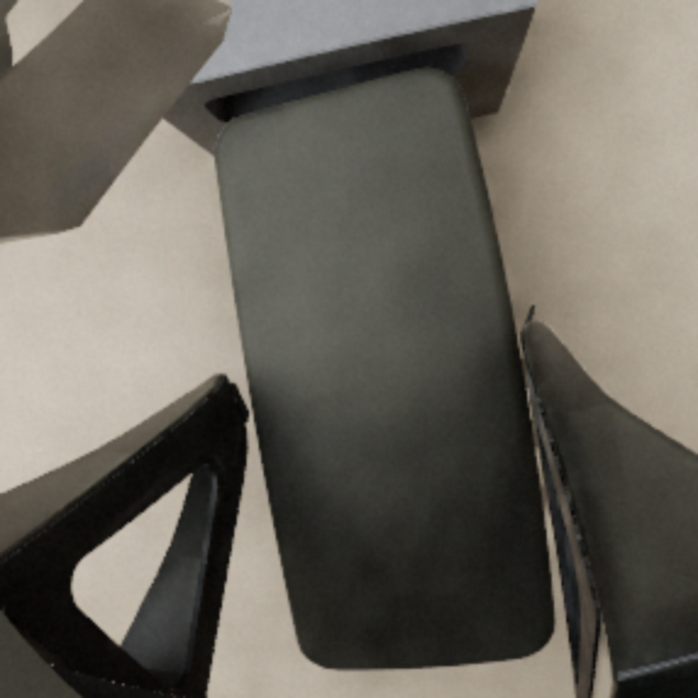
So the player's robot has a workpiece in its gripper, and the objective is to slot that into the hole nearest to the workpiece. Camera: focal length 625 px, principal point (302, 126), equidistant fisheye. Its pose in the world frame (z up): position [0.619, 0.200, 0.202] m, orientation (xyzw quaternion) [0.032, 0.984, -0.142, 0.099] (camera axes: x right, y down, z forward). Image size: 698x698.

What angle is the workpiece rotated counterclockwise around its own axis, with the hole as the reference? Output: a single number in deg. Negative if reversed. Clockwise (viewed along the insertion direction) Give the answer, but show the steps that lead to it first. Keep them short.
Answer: Across its leading end, its midline runs from (231, 124) to (441, 68)
Matched to the hole, that would run from (226, 120) to (441, 73)
So it's rolled about 8° counterclockwise
Final answer: 8
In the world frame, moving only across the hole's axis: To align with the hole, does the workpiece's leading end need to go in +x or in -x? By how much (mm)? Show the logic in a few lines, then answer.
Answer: Move right ≈ 1.7 mm, along [-0.99, -0.13, -0.09]
Move away from the camera ≈ 2.0 mm, along [0.09, 0.01, -1.00]
x: 1.7 × -0.99 + 2.0 × 0.09 = -1.5 mm
Final answer: -x, 1.5 mm
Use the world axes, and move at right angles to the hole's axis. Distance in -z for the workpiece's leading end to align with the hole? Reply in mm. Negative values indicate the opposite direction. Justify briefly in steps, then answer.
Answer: Move right ≈ 1.7 mm, along [-0.99, -0.13, -0.09]
Move away from the camera ≈ 2.0 mm, along [0.09, 0.01, -1.00]
z: 1.7 × -0.09 + 2.0 × -1.0 = -2.2 mm
Final answer: 2.2
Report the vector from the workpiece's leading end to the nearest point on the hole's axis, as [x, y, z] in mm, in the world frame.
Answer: [-1.5, -0.2, -2.1]
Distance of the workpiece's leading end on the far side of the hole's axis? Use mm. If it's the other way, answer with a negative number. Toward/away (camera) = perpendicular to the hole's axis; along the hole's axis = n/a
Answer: -2.0
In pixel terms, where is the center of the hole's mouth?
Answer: (338, 85)
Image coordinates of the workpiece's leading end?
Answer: (332, 97)
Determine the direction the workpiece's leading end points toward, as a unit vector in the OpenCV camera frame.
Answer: [-0.16, -0.94, 0.29]
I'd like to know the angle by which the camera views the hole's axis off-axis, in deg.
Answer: 69 degrees
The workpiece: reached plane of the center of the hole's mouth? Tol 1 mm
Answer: no
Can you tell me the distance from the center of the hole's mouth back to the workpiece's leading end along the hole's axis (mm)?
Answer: 3.2 mm
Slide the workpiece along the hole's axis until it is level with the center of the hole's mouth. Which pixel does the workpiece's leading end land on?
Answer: (329, 83)
